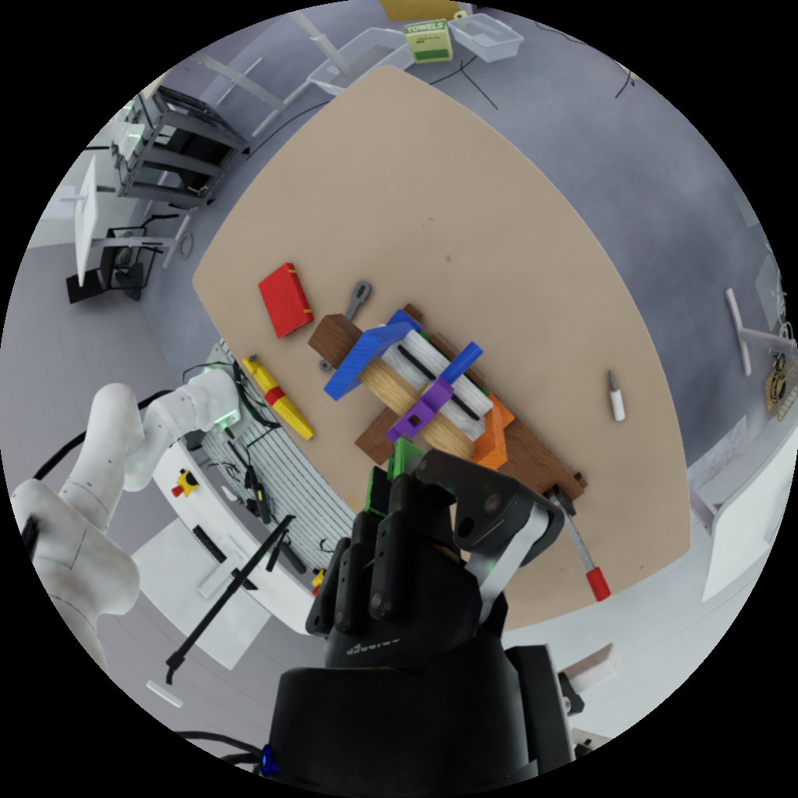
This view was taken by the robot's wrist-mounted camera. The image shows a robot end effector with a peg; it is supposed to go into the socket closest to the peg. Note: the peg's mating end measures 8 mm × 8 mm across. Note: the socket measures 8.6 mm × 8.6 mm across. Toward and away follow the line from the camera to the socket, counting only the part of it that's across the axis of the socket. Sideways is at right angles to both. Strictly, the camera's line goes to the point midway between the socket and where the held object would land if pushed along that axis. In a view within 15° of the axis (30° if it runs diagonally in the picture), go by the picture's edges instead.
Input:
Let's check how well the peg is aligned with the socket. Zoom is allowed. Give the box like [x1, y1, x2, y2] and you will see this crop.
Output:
[400, 400, 500, 500]
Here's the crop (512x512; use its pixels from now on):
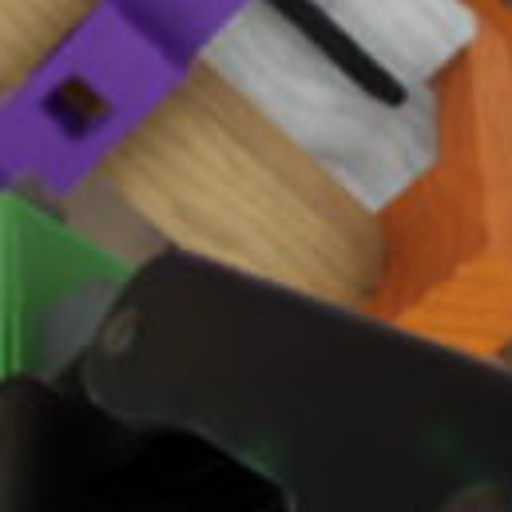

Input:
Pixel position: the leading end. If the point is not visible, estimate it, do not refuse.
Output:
(27, 188)

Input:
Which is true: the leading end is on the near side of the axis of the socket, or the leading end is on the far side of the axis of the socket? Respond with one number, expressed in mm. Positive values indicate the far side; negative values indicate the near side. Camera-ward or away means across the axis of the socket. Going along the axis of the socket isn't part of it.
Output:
-0.2

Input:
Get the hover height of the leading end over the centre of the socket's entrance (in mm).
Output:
30.0 mm

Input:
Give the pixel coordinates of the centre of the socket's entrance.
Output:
(73, 110)

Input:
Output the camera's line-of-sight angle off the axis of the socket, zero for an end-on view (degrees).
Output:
27°

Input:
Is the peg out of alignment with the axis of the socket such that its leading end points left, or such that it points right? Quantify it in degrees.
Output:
Can't tell exactly from this view: probably between 24° left and 12° right. I'd look again from closer, or from another side.

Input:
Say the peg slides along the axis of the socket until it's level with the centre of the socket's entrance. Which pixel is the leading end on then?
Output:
(74, 108)

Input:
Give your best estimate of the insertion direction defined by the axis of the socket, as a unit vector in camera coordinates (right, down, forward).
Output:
[0.27, -0.32, 0.91]

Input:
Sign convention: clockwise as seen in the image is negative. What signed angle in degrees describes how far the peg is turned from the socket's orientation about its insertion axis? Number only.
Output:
-12
